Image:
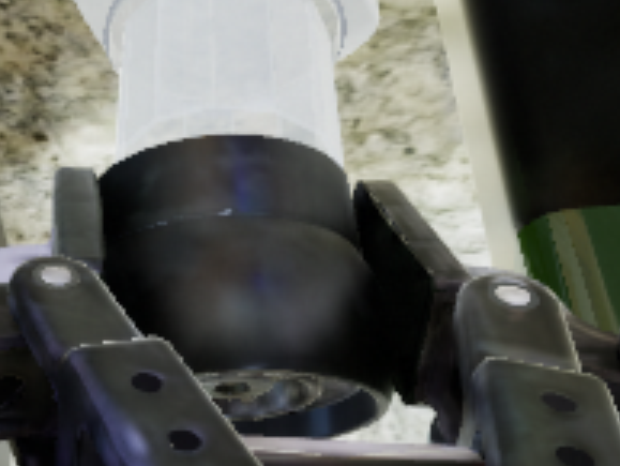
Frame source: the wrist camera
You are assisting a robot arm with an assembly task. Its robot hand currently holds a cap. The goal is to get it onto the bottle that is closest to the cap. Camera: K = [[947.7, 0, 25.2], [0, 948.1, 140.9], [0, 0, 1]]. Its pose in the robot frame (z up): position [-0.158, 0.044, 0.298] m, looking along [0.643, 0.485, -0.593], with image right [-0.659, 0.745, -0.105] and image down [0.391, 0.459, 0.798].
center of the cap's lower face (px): (214, 200)
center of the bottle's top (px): (224, 173)
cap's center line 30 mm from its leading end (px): (230, 361)
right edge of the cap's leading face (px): (349, 191)
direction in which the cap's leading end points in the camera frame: [0.02, -0.85, 0.52]
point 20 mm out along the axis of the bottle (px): (226, 269)
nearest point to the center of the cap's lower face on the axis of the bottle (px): (225, 195)
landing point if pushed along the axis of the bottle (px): (214, 179)
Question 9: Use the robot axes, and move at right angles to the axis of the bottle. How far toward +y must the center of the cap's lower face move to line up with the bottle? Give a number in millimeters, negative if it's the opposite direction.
0
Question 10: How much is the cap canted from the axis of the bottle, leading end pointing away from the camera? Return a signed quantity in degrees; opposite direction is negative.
-6
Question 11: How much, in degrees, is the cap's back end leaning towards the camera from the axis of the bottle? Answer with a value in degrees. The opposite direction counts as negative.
-6
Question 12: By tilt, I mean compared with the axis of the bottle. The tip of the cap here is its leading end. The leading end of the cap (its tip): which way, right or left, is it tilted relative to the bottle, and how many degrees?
Left, 4°
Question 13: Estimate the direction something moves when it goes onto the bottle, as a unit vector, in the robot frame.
[0.00, 0.00, -1.00]
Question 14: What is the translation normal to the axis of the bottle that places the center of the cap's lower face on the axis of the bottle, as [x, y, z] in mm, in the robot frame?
[-2.5, -0.2, 0.0]
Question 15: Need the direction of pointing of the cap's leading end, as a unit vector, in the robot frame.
[-0.01, -0.12, -0.99]
